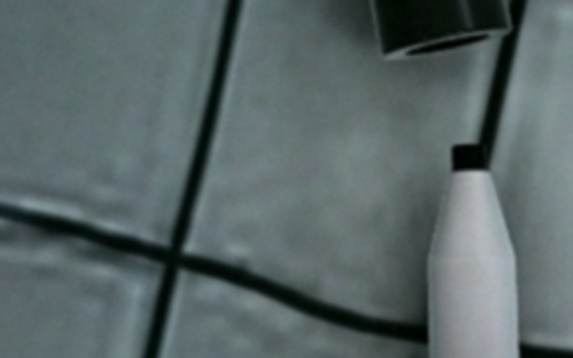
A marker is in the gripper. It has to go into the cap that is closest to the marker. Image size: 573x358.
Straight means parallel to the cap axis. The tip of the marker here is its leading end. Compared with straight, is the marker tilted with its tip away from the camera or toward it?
It's tilted with its tip away from the camera.
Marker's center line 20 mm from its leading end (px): (473, 320)

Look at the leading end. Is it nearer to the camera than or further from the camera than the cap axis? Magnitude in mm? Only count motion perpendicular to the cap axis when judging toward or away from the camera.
Unclear from this view: somewhere between 9.0 mm nearer and 2.0 mm further. A closer look or another angle would help.
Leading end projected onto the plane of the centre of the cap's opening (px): (446, 43)
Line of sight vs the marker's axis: 81.1°
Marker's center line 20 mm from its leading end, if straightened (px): (504, 314)
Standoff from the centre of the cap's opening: 12.2 mm
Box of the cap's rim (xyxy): [405, 34, 489, 55]

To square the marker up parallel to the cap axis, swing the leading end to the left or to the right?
Left

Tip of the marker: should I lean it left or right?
Left.
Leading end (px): (468, 146)
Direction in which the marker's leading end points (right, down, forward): [-0.03, -0.99, 0.16]
